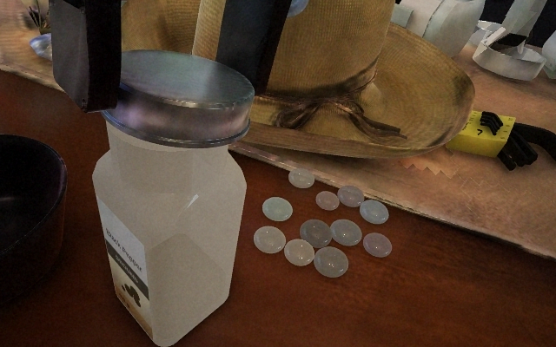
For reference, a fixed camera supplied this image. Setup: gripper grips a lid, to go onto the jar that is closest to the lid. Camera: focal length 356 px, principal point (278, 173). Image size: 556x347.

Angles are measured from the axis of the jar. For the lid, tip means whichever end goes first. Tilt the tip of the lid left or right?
Right

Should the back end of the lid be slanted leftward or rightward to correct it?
It should be slanted leftward.

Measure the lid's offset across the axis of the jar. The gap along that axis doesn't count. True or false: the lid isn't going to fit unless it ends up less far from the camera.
False

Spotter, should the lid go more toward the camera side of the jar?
No

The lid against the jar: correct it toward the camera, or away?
away

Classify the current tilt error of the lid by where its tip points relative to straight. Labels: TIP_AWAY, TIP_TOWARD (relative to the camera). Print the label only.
TIP_TOWARD

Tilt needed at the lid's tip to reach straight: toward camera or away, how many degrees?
Away, 6°

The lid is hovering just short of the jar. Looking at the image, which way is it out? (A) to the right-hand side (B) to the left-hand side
A
